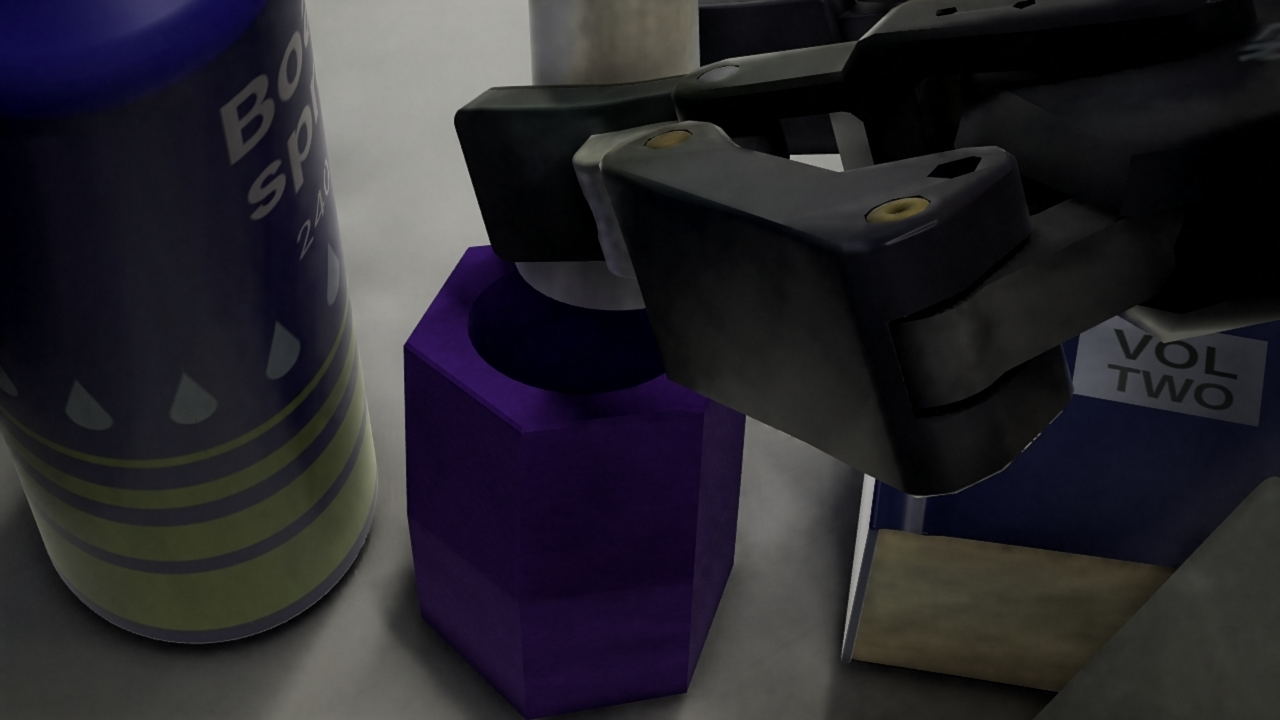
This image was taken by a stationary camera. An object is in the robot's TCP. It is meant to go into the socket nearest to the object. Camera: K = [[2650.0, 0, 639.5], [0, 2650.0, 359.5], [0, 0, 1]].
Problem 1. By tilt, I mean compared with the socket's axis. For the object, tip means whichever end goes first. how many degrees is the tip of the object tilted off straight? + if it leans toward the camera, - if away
+2.6°

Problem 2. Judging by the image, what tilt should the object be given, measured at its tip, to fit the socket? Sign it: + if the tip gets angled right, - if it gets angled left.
-3.6°

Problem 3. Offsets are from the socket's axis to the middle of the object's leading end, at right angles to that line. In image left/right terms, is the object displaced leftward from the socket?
No

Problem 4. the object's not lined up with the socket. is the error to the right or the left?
to the right

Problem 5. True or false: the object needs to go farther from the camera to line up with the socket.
False
